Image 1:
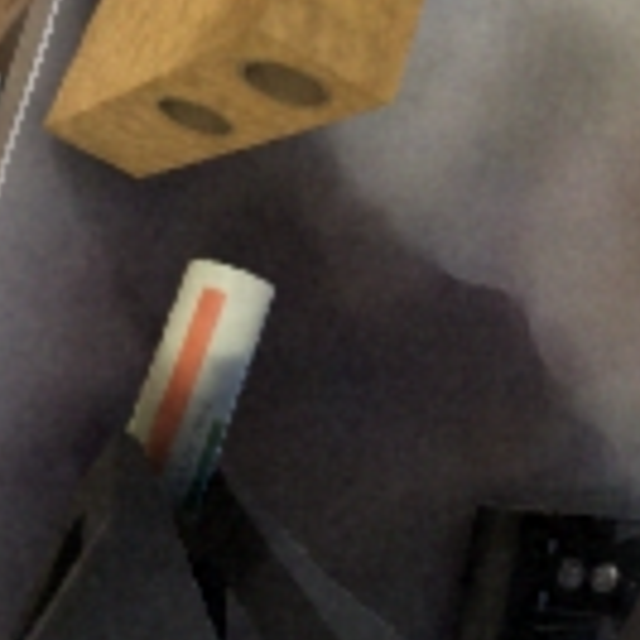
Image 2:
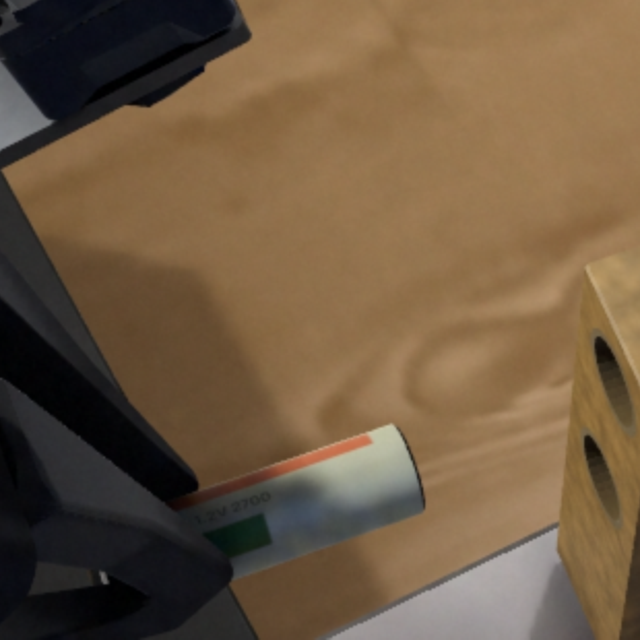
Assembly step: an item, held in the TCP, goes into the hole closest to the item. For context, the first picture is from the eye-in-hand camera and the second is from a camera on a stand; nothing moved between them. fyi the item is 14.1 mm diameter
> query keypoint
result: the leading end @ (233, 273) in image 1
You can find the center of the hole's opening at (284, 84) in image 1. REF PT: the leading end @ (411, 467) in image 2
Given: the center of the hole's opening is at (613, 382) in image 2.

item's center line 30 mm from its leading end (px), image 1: (170, 446)
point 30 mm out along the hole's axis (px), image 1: (225, 244)
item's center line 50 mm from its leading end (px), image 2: (90, 579)
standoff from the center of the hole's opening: 34 mm
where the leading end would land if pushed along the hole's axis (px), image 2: (620, 393)
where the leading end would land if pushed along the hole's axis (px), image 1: (299, 90)
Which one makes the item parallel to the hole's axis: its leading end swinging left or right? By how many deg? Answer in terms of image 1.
right, 1°
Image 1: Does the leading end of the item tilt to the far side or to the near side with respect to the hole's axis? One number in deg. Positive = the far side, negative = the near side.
+1
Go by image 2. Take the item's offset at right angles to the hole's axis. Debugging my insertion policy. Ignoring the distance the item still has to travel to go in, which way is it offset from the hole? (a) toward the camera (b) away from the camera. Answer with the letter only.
a
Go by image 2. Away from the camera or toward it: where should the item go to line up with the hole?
Away from it
